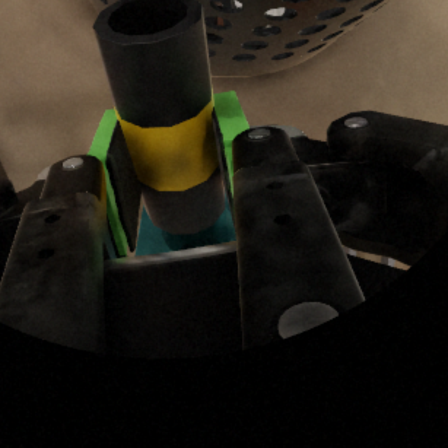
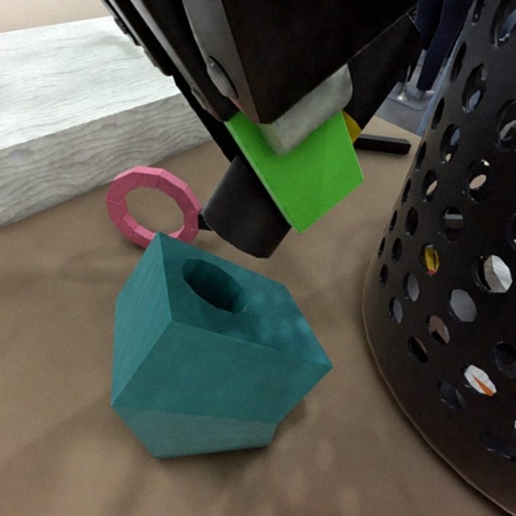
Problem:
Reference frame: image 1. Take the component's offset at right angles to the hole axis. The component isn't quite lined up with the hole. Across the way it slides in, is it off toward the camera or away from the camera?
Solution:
toward
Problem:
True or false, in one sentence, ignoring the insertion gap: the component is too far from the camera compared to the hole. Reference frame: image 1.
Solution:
False, it is not too far from the camera.
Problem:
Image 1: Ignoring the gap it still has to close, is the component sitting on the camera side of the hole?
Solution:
Yes
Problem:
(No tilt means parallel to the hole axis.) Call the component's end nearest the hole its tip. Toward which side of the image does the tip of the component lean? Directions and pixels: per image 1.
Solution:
Right
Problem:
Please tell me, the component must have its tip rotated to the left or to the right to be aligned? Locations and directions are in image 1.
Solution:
To the left.
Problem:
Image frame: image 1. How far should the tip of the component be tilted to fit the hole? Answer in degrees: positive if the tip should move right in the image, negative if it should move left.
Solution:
-2°
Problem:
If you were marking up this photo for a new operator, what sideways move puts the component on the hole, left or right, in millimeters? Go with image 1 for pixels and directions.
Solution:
Right, 2.8 mm
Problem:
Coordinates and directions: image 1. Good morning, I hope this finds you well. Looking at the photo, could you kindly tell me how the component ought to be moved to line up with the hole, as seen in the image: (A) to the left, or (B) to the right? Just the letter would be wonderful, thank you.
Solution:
B
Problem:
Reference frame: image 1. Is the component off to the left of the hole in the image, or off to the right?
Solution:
It's off to the left.
